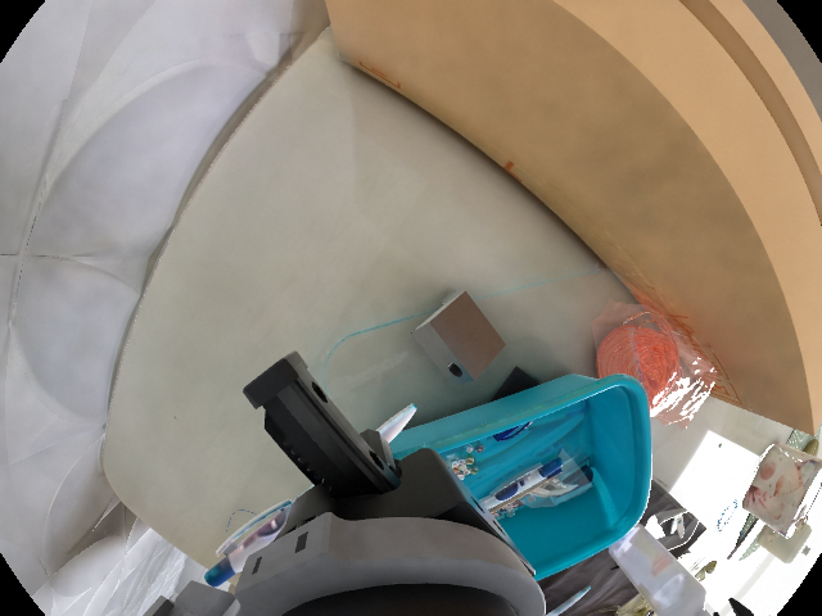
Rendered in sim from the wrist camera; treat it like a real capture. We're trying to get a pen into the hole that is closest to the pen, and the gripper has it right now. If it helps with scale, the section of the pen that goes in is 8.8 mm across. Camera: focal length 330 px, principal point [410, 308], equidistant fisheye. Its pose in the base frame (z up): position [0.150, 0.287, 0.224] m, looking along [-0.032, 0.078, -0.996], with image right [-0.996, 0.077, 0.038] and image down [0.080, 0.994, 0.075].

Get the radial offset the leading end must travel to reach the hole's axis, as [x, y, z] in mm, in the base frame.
[-1.8, -0.7, 3.1]
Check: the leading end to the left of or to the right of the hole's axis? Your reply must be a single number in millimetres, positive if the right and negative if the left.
-1.6
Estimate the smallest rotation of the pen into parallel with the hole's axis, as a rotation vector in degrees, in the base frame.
[1, -1, 0]
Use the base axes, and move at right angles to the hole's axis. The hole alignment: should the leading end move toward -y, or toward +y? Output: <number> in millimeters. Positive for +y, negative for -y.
-0.7
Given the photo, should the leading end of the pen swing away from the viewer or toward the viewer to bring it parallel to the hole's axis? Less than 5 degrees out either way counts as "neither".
neither
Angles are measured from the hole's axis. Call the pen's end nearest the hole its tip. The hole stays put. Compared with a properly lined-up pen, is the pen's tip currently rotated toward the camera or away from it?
The tip is rotated 2° toward the camera.
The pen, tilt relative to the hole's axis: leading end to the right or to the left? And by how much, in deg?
0 degrees
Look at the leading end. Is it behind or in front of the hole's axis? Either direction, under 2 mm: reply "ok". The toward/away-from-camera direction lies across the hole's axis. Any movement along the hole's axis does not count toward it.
behind
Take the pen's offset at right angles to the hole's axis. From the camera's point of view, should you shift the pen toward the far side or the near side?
The near side
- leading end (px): [415, 405]
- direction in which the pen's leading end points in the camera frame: [0.68, -0.54, 0.50]
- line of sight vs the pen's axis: 71 degrees
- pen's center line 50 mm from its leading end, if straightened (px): [343, 472]
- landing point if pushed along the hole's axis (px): [450, 370]
